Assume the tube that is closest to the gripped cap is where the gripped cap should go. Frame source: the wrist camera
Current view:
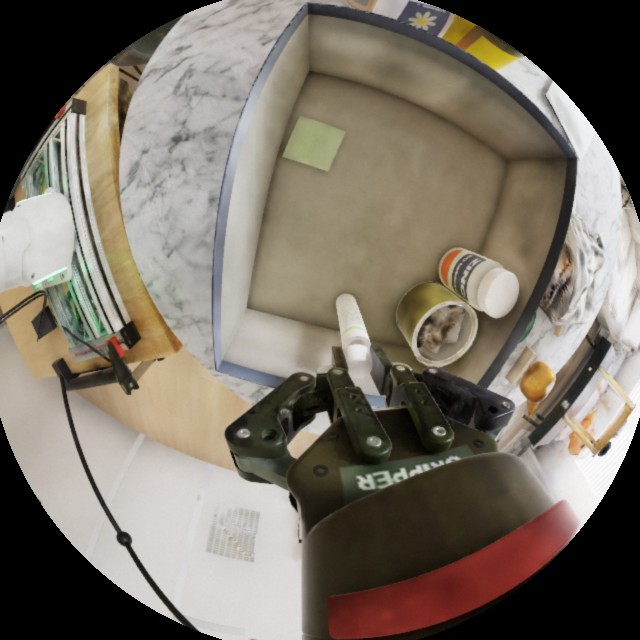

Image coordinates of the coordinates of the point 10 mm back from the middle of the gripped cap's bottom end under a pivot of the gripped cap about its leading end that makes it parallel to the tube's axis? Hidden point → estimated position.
[356, 363]
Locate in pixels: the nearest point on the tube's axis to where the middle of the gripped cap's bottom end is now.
[359, 358]
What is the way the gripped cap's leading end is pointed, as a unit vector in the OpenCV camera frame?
[-0.01, -0.65, 0.76]
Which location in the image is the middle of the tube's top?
[357, 347]
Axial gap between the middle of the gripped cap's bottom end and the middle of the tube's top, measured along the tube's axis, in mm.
15.0 mm
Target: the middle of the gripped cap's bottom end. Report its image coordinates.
[354, 355]
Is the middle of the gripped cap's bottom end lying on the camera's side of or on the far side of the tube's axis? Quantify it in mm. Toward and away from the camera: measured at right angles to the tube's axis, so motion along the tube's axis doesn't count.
camera's side, 4.5 mm
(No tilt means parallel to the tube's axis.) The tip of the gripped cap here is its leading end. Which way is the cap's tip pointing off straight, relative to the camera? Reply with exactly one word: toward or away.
toward
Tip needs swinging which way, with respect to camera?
Away from the camera.
